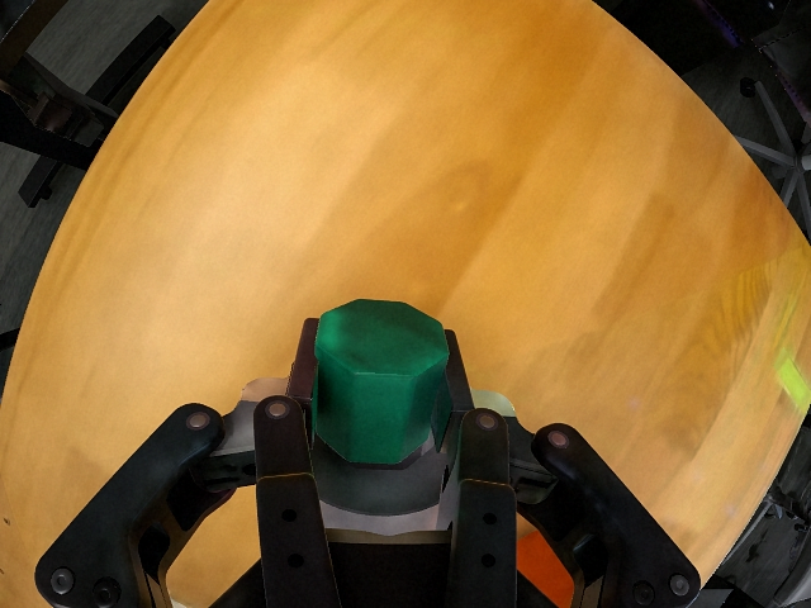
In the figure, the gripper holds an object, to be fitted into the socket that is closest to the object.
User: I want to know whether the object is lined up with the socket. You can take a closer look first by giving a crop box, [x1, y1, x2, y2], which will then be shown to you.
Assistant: [270, 280, 540, 550]
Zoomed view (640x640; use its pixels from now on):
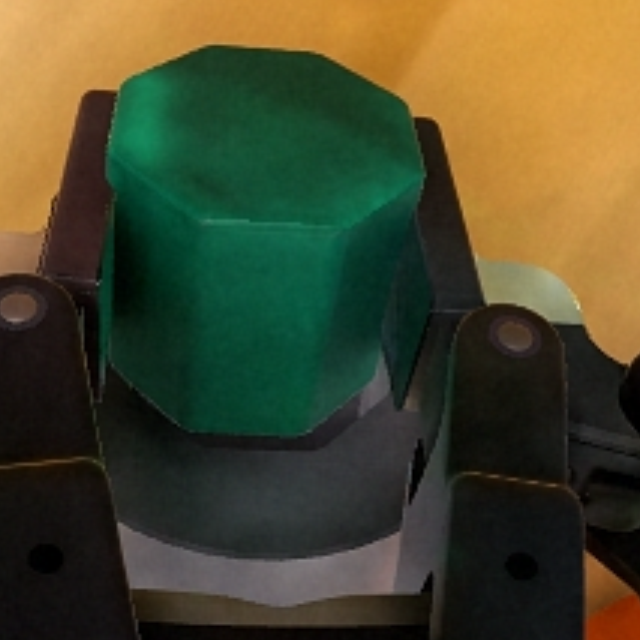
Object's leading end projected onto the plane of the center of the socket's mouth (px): (240, 353)
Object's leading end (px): (242, 334)
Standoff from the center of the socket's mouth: 4 mm
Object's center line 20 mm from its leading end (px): (254, 232)
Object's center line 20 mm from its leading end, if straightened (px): (253, 230)
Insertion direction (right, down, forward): [-0.12, 0.86, 0.49]
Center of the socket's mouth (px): (256, 347)
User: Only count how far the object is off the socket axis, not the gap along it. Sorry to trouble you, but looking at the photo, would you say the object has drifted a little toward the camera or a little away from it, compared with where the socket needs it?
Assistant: toward
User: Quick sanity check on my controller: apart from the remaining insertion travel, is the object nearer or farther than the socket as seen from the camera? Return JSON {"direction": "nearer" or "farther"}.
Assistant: {"direction": "nearer"}
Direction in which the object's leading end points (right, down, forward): [-0.13, 0.85, 0.50]
